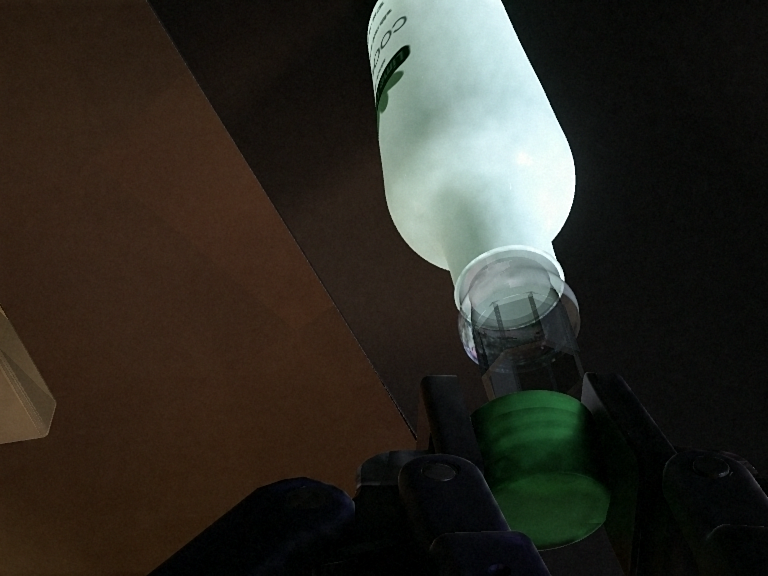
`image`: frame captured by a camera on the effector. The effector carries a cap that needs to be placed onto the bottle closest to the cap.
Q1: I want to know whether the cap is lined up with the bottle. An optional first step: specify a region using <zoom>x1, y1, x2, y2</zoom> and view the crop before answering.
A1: <zoom>390, 270, 660, 540</zoom>
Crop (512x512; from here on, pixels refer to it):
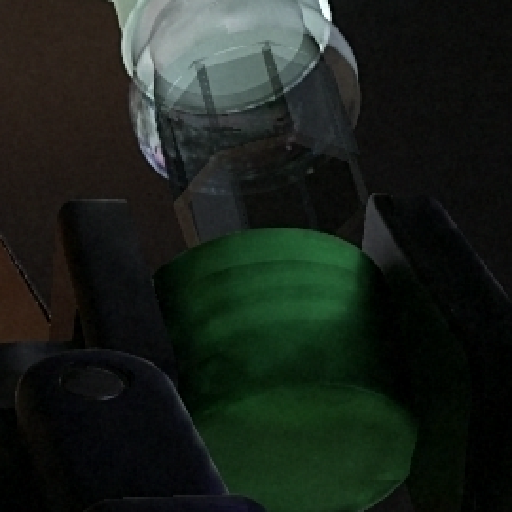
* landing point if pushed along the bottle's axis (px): [229, 197]
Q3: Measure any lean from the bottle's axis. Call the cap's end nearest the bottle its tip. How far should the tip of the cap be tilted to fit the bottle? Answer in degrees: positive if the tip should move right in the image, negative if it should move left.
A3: -3°
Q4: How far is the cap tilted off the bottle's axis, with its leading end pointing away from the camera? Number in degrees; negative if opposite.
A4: -3
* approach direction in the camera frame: [-0.07, -0.64, 0.76]
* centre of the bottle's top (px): [274, 205]
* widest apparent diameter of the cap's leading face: 263 px
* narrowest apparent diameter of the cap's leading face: 159 px
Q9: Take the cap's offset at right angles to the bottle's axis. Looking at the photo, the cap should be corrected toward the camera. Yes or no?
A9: No
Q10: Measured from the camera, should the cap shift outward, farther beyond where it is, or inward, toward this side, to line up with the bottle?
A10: Outward
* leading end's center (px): [256, 307]
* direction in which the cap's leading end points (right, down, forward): [-0.04, -0.69, 0.72]
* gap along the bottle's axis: 14.9 mm
